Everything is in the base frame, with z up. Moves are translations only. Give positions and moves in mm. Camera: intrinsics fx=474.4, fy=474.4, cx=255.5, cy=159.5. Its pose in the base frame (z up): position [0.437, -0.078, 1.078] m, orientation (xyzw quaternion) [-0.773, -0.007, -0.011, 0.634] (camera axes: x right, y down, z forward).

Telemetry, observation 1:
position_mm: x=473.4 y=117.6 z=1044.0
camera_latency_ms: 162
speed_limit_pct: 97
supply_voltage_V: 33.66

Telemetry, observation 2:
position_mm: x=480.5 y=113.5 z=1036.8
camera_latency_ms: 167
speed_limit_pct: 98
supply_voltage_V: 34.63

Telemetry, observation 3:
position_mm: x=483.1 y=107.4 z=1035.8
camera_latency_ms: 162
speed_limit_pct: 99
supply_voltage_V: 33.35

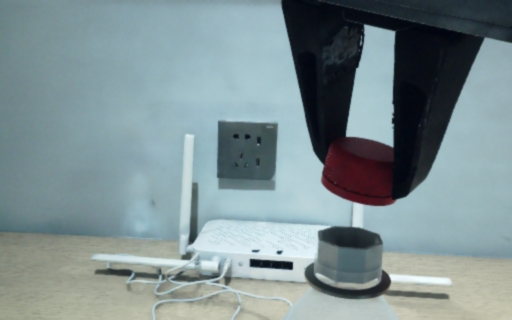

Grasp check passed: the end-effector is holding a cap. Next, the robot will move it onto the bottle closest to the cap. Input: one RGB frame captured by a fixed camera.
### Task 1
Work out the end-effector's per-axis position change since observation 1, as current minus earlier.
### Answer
x=9.7 y=-10.2 z=-8.2

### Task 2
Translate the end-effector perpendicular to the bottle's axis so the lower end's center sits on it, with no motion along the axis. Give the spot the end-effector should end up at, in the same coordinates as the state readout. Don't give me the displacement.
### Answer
x=478.4 y=96.4 z=1035.8
